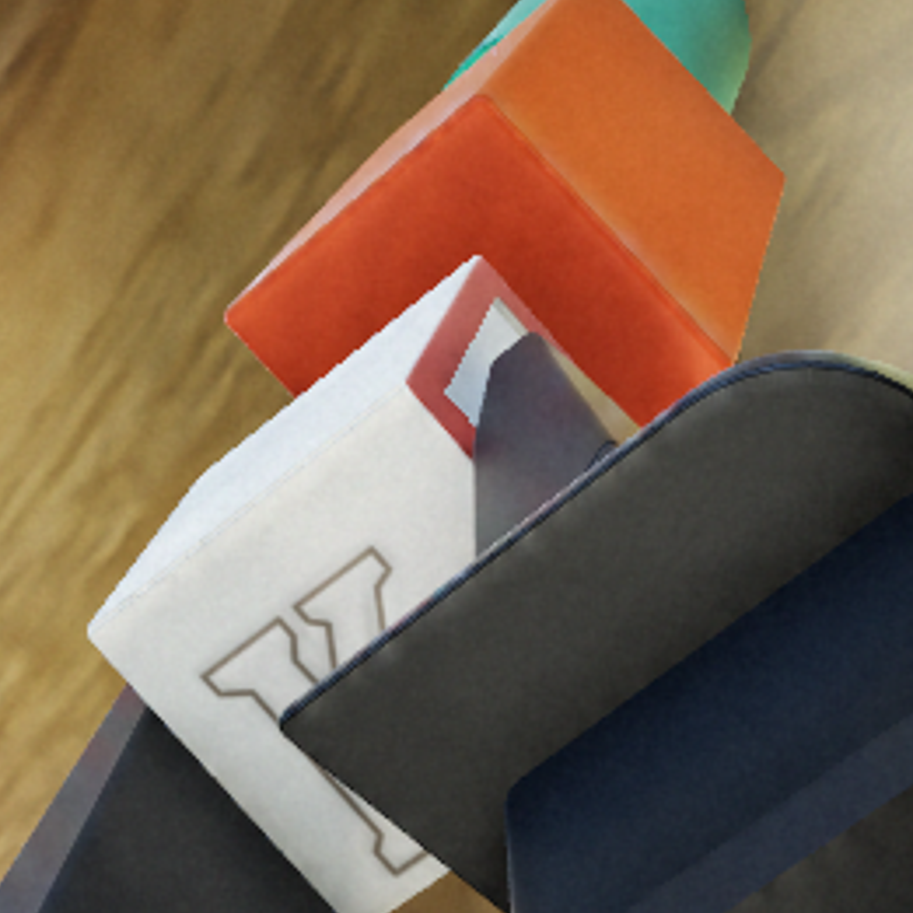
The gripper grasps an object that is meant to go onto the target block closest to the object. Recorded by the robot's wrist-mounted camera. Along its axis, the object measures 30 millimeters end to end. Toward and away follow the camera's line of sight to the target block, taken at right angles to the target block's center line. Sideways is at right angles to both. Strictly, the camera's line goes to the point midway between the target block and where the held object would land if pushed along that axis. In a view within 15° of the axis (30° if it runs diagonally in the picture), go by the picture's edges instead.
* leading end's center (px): (456, 503)
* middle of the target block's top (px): (468, 345)
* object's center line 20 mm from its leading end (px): (405, 608)
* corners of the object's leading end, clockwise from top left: (200, 474), (479, 250), (723, 532), (434, 739)
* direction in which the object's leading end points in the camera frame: [0.22, -0.28, 0.93]
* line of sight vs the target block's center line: 21°
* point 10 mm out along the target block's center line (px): (442, 386)
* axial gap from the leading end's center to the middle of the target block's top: 5 mm
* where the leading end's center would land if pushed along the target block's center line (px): (469, 478)

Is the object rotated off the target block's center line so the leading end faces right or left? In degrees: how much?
left, 1°

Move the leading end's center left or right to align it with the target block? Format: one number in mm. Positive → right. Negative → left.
-5

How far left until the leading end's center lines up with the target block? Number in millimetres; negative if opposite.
5

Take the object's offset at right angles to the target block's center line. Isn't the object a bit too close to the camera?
No
